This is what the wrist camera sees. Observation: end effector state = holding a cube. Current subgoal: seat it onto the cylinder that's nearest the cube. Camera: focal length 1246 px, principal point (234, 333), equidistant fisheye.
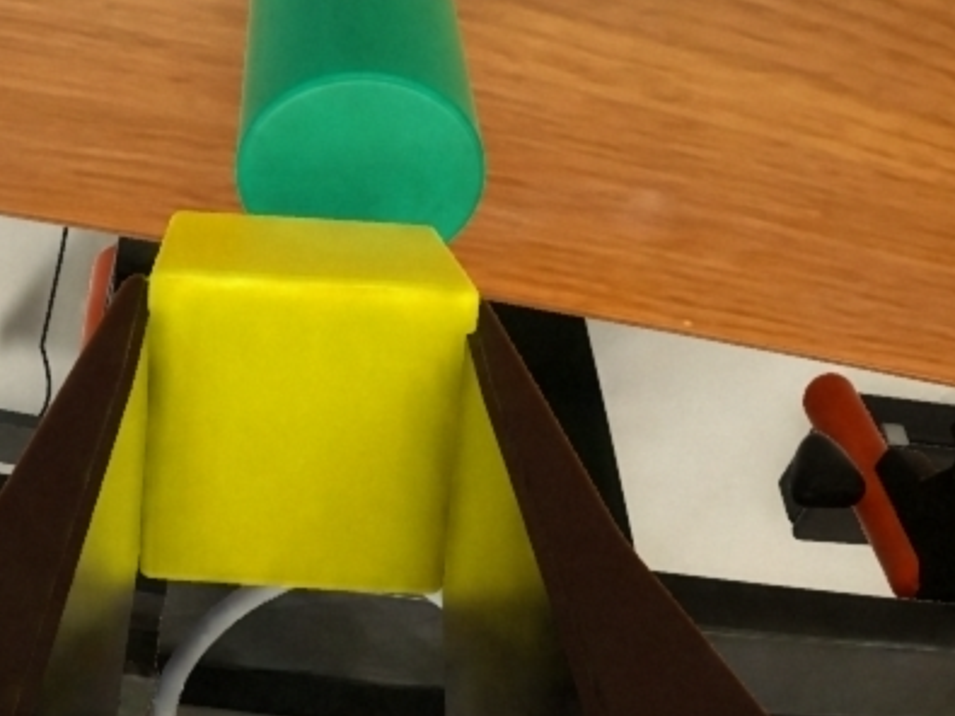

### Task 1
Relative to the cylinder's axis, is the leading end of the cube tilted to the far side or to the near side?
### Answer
Far side

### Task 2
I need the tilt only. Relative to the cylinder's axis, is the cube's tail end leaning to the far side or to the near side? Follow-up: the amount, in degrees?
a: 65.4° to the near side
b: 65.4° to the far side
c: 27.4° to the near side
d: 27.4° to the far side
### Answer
c

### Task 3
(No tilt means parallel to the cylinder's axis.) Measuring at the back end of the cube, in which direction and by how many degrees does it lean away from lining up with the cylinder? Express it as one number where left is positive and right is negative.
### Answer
-2.2°

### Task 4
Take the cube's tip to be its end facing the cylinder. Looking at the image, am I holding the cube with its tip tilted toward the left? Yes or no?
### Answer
Yes

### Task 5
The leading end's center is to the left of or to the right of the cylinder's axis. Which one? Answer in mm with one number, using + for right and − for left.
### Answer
-7.6

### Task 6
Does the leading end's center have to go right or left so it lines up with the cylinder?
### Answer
Right

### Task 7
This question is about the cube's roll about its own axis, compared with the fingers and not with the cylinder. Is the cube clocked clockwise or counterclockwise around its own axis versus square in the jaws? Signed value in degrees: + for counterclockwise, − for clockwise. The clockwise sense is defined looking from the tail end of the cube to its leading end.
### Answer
-0.6

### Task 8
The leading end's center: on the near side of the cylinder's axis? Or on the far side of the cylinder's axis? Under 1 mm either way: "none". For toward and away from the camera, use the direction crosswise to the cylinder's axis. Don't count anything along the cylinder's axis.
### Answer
Far side

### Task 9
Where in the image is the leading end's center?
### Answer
(295, 349)

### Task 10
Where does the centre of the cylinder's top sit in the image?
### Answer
(361, 181)

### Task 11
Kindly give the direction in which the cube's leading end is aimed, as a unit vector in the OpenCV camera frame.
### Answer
[0.03, -0.29, 0.96]

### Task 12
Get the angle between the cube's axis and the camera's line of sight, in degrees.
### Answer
17.3°

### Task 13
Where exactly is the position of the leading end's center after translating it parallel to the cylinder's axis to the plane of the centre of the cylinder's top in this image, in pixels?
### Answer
(297, 244)

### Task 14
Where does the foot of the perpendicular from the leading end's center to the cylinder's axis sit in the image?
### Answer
(365, 284)

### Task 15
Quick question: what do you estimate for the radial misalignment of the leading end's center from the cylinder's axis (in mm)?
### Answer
12.2 mm
